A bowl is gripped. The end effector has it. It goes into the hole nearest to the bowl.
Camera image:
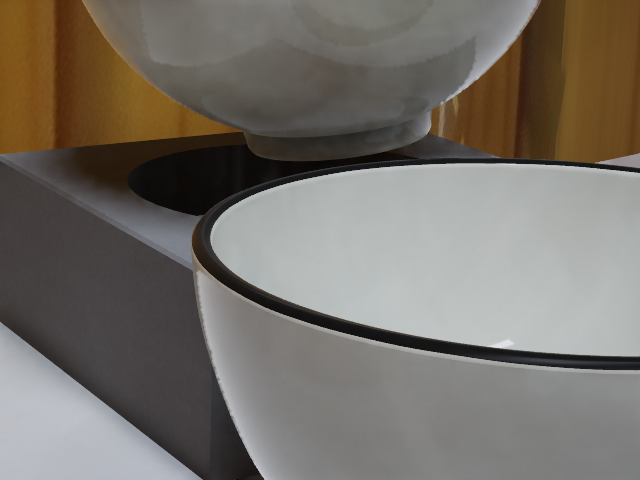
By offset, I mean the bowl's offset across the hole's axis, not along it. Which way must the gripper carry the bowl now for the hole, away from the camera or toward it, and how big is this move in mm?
Away from the camera, 5.9 mm.

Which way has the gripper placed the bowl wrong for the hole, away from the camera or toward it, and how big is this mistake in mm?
Toward the camera, 5.9 mm.

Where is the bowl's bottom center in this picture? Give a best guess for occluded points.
(339, 139)

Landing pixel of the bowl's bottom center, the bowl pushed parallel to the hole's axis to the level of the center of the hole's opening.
(337, 189)

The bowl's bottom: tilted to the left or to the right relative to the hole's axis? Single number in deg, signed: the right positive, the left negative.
8

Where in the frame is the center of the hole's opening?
(301, 181)

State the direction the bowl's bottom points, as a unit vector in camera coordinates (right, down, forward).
[0.11, 0.96, 0.27]

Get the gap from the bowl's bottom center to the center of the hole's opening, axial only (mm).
11.5 mm

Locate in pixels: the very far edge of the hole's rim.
(304, 143)
